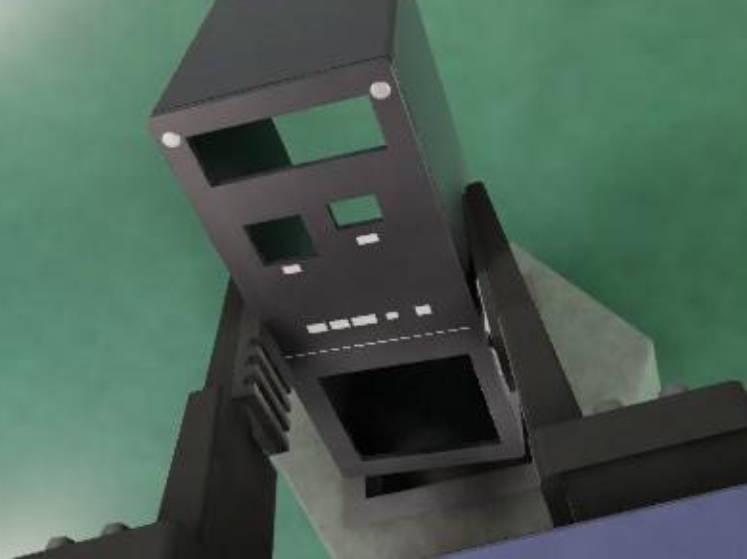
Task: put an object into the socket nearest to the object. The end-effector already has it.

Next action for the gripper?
Turn the object 6° anticlockwise, as seen from its back end. Shift the object 3 mm to the right. Then push it straight in.
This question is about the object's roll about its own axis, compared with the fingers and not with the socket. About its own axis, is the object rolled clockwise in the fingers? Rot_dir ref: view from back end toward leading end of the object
Yes
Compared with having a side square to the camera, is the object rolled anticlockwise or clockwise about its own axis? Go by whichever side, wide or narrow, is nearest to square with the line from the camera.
Clockwise
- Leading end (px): (432, 381)
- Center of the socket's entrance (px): (447, 386)
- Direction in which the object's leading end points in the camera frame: [0.30, 0.82, 0.49]
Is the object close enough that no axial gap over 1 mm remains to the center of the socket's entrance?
No
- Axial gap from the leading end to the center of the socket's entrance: 4 mm
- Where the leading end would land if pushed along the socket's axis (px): (437, 393)
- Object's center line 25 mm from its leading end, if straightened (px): (402, 309)
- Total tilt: 1°
